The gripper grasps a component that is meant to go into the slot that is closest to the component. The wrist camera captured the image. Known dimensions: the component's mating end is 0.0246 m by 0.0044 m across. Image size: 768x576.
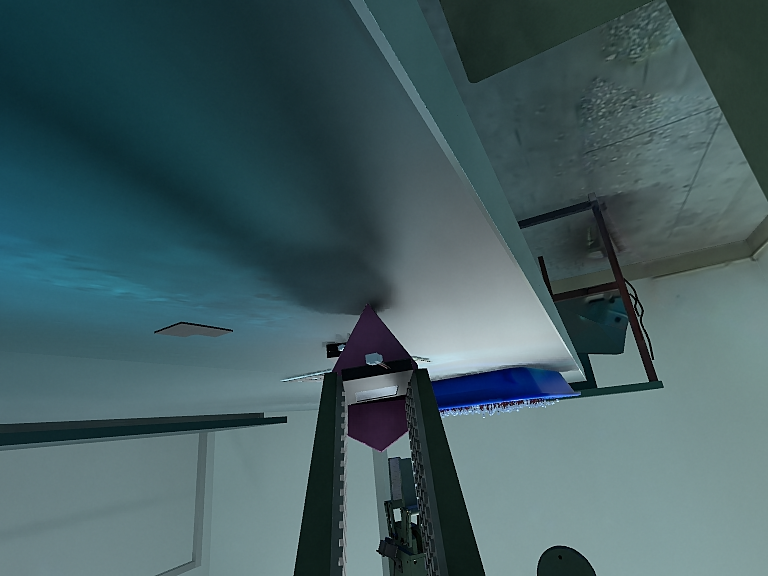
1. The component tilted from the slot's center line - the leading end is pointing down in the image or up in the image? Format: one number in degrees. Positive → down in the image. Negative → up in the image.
+12.4
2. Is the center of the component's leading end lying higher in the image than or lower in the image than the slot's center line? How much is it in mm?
0 mm
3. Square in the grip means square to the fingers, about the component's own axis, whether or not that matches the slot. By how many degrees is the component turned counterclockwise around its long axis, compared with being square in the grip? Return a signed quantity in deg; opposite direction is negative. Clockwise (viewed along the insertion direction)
+7.2
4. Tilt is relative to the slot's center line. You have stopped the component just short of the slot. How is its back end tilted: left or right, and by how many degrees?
Right, 5.7°
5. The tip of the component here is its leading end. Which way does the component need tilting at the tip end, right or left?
Right
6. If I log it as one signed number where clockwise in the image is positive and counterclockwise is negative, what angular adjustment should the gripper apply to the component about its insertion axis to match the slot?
4.7°
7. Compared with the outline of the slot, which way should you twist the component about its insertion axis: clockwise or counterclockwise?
Twist it clockwise.
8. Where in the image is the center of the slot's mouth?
(376, 396)
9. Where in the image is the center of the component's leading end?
(375, 394)
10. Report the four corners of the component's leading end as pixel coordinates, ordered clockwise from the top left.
(345, 394), (403, 384), (405, 394), (346, 404)
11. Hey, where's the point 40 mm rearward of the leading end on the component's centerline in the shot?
(377, 359)
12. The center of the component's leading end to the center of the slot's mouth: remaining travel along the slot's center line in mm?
Hard to tell from nearly end-on: probably 0 to 16 mm. A look from the side would settle it.
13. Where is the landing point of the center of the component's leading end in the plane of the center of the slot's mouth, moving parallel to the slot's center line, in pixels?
(376, 395)
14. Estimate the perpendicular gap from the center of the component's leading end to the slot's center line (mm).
0 mm
